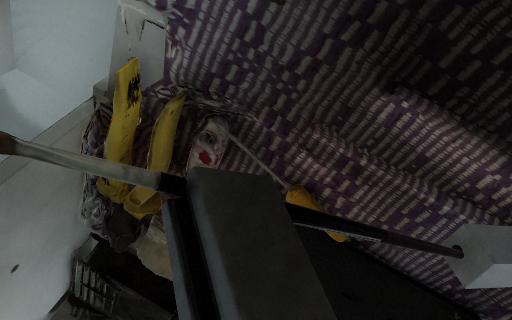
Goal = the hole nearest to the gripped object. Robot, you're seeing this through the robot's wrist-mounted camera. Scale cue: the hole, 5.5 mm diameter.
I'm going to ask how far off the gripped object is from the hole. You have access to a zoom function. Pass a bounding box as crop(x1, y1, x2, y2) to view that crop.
crop(370, 200, 490, 320)
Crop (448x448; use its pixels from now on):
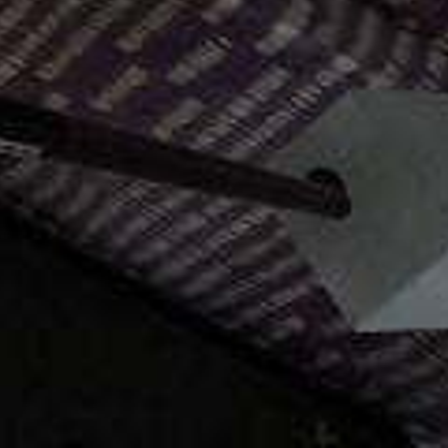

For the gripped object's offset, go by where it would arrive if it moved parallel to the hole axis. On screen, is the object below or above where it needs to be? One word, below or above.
below

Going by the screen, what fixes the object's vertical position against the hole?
Bring it higher

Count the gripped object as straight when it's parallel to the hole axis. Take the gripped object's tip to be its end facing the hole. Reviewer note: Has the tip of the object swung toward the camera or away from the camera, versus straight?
The tip has swung 10° away from the camera.

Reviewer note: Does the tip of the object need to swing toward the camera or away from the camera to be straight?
The tip needs to swing 10° toward the camera.

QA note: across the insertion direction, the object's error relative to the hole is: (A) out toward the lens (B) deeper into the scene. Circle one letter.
A

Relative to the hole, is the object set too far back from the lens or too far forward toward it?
Too far forward toward the lens, 5.8 mm.

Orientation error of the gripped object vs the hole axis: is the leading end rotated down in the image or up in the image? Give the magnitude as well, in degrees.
7° down

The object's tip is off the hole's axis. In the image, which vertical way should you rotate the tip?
Up
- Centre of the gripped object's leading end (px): (342, 206)
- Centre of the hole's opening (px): (324, 193)
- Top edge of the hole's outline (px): (321, 168)
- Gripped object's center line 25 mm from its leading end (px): (213, 175)
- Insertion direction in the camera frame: [0.91, 0.11, 0.40]
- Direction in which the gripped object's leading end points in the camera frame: [0.81, 0.26, 0.52]
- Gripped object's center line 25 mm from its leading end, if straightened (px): (178, 204)
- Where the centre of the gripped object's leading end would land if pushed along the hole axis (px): (369, 206)
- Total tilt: 12°
